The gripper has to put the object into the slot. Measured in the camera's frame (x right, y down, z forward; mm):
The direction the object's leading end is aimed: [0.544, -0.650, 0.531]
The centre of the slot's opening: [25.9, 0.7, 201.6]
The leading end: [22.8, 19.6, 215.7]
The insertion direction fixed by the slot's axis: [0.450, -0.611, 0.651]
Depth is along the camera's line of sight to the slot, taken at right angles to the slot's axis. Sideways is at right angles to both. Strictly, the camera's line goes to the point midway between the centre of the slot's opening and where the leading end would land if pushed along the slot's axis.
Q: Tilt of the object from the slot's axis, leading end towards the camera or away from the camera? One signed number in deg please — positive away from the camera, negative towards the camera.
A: -8
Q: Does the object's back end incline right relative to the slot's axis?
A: No
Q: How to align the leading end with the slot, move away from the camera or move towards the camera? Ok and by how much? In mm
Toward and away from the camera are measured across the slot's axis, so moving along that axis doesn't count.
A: Towards, 23.0 mm
